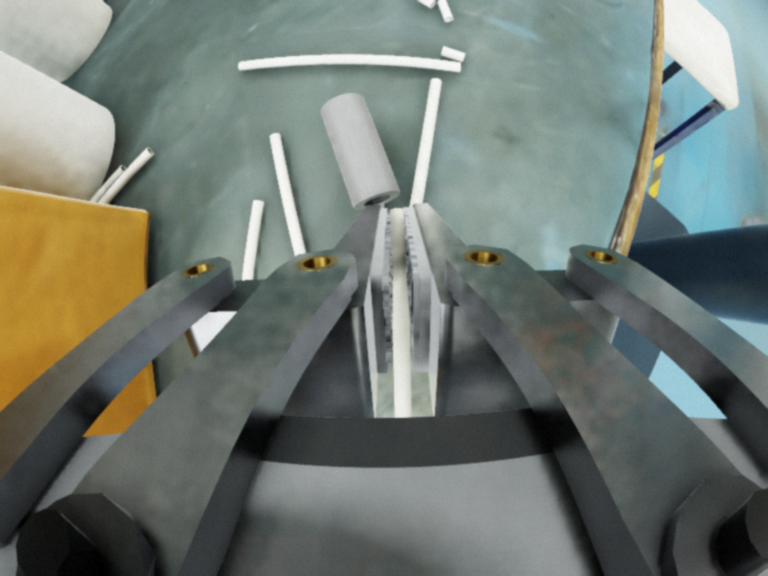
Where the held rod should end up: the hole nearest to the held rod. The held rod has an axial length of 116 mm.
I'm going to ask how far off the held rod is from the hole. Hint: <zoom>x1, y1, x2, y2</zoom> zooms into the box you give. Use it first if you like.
<zoom>320, 160, 500, 340</zoom>
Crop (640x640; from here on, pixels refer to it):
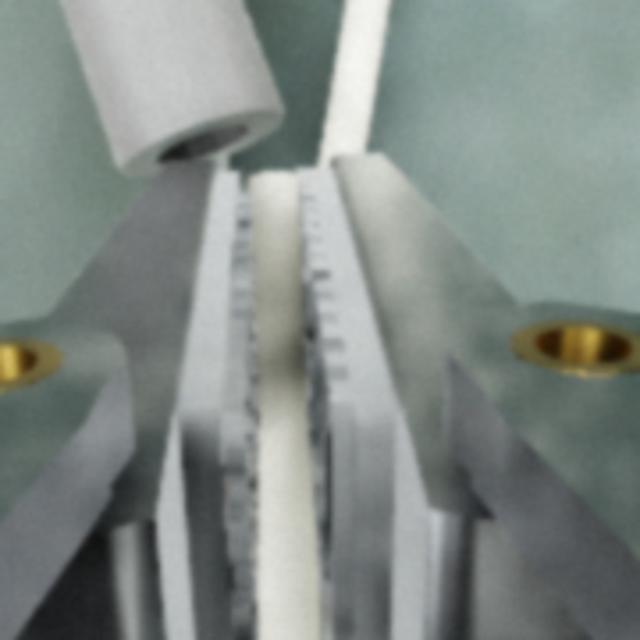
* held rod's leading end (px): (274, 180)
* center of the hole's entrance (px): (203, 145)
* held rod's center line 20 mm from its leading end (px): (282, 392)
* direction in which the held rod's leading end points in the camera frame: [-0.03, -0.99, 0.11]
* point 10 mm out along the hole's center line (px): (236, 238)
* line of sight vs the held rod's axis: 70°
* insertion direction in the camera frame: [-0.33, -0.94, -0.02]
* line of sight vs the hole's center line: 77°
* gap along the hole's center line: 6.9 mm
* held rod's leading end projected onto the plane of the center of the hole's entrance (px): (250, 113)
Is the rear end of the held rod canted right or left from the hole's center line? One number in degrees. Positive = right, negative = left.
-17
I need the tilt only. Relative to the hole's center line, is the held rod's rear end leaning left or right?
left
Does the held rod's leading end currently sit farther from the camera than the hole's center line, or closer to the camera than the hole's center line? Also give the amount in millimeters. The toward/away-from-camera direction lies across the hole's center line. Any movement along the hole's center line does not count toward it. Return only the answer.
5.9 mm closer
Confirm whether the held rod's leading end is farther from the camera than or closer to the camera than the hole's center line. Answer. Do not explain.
closer
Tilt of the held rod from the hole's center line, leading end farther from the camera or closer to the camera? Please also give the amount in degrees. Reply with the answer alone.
10° farther
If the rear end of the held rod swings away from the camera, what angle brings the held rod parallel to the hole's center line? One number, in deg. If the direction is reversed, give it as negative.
10
